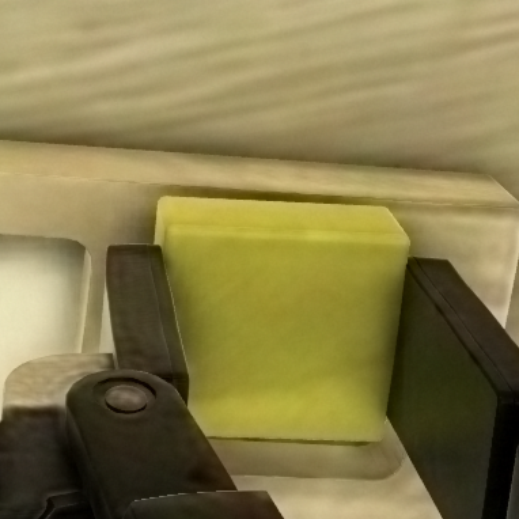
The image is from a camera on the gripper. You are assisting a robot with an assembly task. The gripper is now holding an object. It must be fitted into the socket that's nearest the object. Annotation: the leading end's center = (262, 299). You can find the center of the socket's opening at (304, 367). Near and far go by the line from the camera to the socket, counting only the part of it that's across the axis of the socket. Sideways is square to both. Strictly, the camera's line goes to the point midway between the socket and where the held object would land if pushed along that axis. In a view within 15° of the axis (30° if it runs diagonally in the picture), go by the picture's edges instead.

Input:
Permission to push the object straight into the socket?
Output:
Not yet. Turn the object 2 deg clockwise, as seen from its back end. Shift the object 1.73 cm further from the camera. Then push it straight in.
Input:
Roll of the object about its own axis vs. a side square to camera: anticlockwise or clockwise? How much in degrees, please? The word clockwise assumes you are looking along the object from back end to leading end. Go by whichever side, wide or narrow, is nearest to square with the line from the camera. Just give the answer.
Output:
Clockwise, 26 deg
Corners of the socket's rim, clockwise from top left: (201, 245), (440, 261), (400, 482), (170, 472)
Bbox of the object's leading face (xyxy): [139, 193, 388, 400]
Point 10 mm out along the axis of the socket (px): (322, 404)
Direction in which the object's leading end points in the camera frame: [-0.06, -0.21, 0.97]
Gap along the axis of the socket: 0.78 cm
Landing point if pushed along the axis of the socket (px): (250, 274)
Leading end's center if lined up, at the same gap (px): (318, 396)
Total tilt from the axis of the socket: 2 deg
